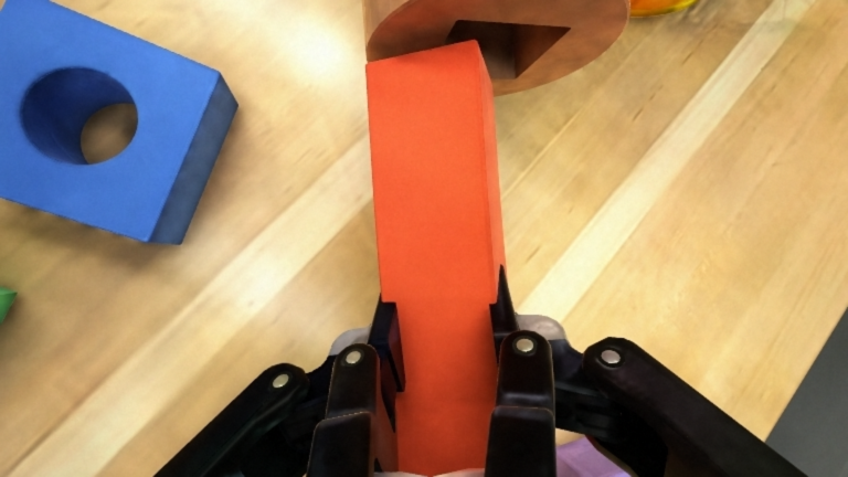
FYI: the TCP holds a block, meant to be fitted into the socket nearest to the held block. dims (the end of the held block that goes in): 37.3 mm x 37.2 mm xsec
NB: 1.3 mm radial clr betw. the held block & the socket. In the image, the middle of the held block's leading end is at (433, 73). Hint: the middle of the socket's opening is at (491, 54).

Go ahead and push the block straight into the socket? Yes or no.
No. Turn the block 31° clockwise, as seen from its back end. Move the block 20.7 mm right and 4.1 mm away from the camera. Then push it straight in.

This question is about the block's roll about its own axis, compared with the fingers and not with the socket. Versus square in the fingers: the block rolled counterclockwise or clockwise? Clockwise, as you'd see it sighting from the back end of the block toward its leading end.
counterclockwise

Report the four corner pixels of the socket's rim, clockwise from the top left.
(457, 19), (573, 27), (515, 79), (423, 77)

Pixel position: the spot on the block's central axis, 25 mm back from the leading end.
(439, 143)

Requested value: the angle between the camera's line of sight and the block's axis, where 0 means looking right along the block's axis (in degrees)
67

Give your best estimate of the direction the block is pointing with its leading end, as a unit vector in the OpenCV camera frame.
[-0.08, -1.00, 0.02]

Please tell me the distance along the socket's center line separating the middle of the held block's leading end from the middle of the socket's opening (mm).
5.8

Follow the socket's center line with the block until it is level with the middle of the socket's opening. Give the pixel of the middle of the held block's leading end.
(432, 57)

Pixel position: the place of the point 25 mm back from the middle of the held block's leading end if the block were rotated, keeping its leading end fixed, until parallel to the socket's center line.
(439, 143)
